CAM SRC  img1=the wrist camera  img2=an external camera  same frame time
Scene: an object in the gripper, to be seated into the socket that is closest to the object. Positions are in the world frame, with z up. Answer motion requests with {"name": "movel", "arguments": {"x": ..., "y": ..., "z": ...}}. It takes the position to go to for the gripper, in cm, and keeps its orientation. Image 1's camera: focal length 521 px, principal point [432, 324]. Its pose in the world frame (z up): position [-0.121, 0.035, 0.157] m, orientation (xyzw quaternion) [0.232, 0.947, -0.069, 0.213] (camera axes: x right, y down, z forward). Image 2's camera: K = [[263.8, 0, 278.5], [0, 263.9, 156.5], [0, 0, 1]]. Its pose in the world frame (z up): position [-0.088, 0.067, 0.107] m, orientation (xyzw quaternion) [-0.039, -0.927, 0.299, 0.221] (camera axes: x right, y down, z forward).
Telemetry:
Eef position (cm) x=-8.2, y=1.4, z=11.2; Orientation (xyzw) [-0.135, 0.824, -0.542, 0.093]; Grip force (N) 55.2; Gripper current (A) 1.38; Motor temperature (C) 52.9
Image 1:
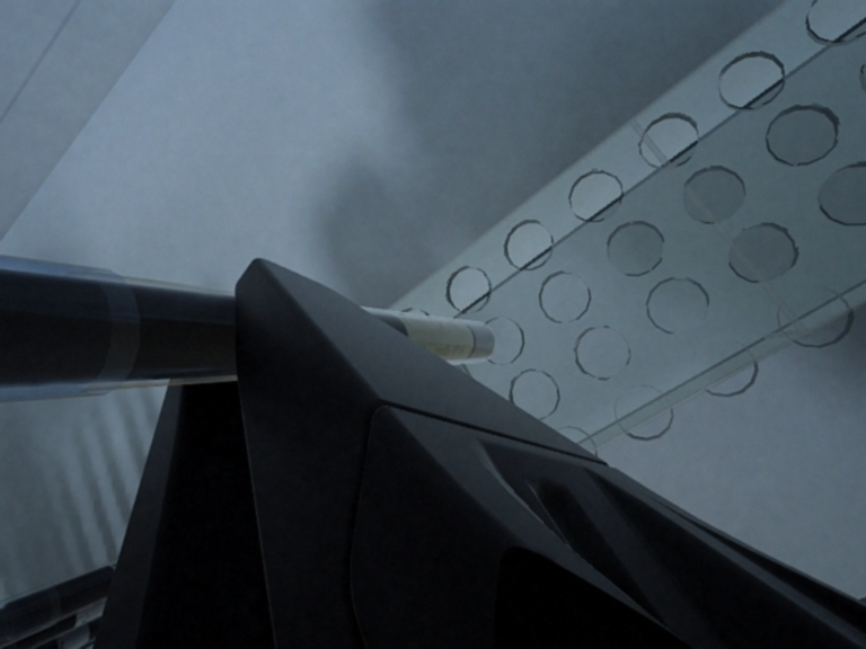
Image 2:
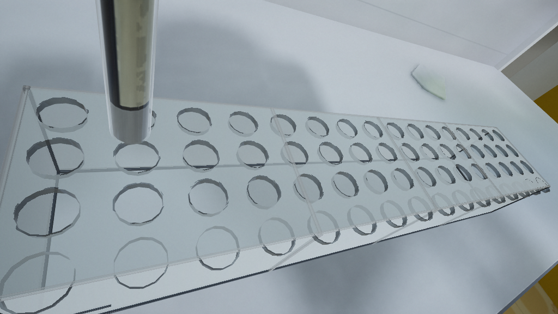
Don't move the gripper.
{"name": "movel", "arguments": {"x": -8.2, "y": 1.4, "z": 11.2}}
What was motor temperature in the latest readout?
52.9 C
